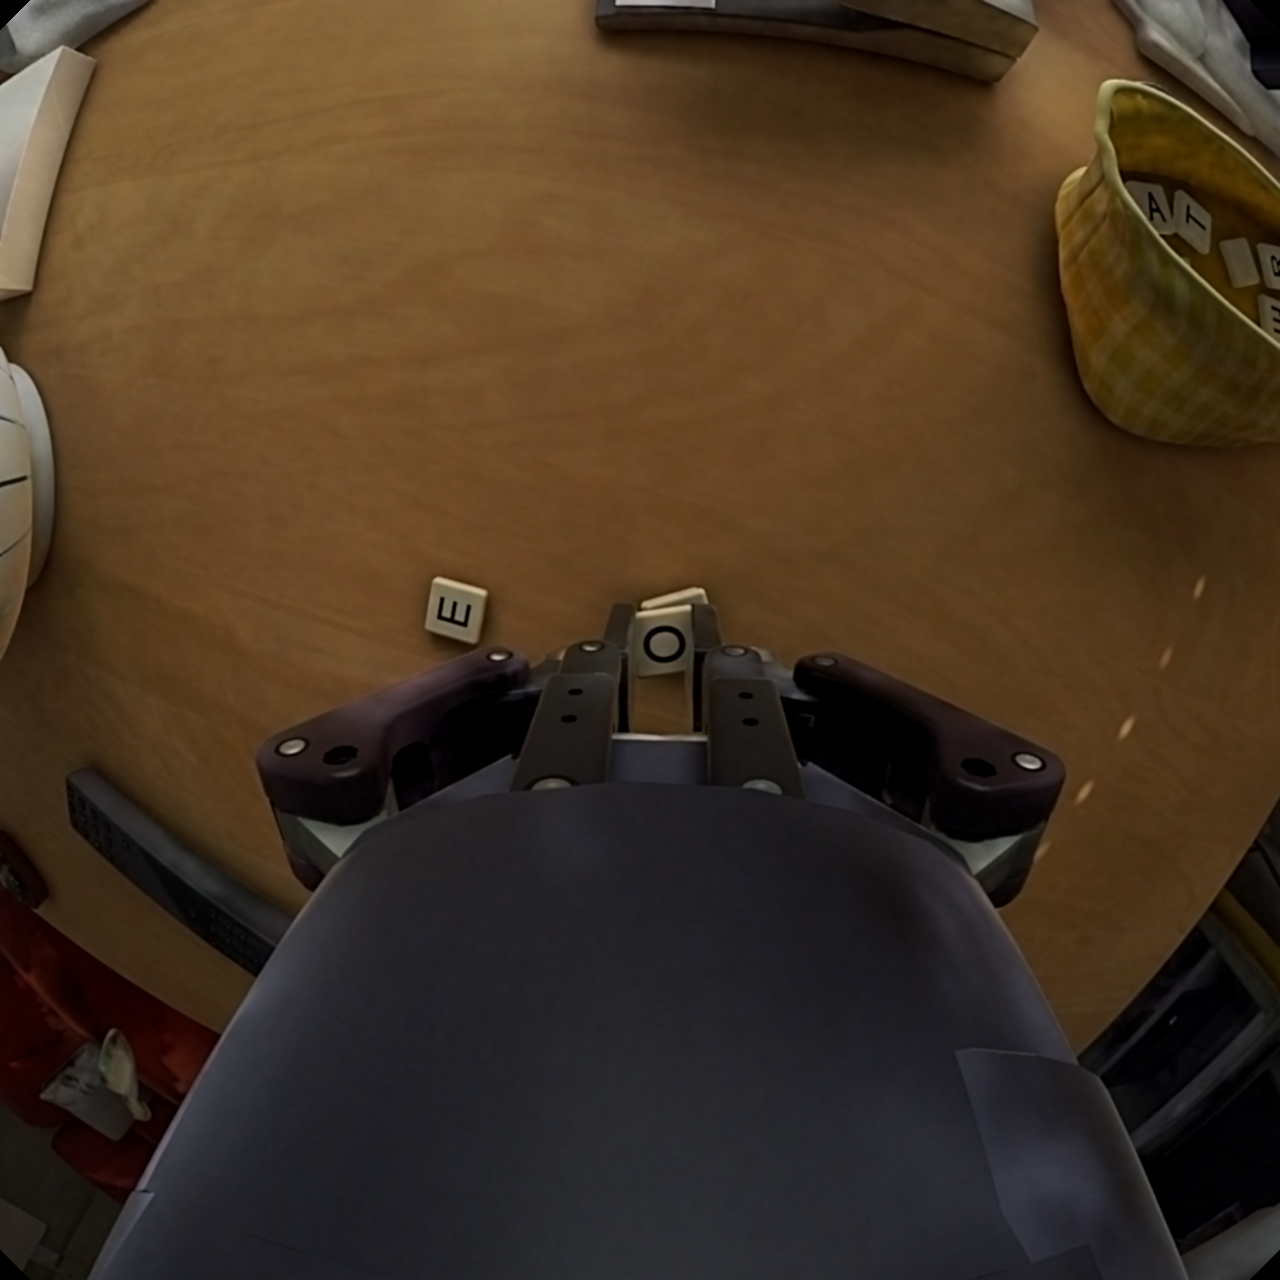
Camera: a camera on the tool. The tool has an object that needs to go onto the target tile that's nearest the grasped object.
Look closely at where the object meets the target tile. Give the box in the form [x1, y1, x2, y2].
[600, 520, 780, 700]
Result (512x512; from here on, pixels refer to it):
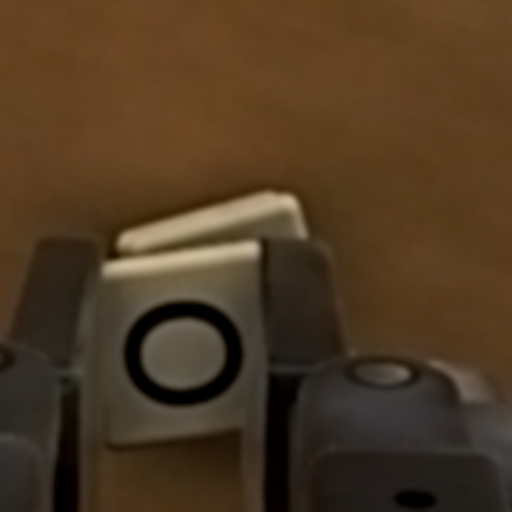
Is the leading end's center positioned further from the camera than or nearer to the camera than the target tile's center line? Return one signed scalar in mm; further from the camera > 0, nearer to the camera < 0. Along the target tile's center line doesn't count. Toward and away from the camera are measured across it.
0
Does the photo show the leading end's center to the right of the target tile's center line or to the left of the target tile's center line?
Left
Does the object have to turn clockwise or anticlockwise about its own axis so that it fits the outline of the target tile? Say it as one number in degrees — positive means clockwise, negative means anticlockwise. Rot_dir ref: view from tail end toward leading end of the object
-8
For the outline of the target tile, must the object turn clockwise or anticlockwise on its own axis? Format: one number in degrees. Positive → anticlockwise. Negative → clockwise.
+8
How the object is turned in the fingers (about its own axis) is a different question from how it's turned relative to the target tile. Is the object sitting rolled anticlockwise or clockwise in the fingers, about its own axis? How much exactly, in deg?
Anticlockwise, 10 deg
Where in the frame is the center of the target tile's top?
[234, 304]
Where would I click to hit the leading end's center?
[183, 342]
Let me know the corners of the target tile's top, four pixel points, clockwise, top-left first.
[124, 245], [296, 198], [341, 361], [174, 405]
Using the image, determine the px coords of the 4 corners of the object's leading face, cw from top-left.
[74, 264], [263, 237], [288, 417], [105, 443]
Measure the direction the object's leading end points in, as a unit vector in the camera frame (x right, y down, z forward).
[0.05, -0.27, 0.96]
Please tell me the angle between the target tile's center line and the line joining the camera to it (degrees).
18 deg
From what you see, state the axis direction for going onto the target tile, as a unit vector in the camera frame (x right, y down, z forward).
[0.05, -0.34, 0.94]
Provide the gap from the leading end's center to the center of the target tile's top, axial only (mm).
13 mm
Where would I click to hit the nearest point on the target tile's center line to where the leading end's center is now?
[236, 344]
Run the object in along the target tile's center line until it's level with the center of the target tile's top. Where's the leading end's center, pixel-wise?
[184, 301]
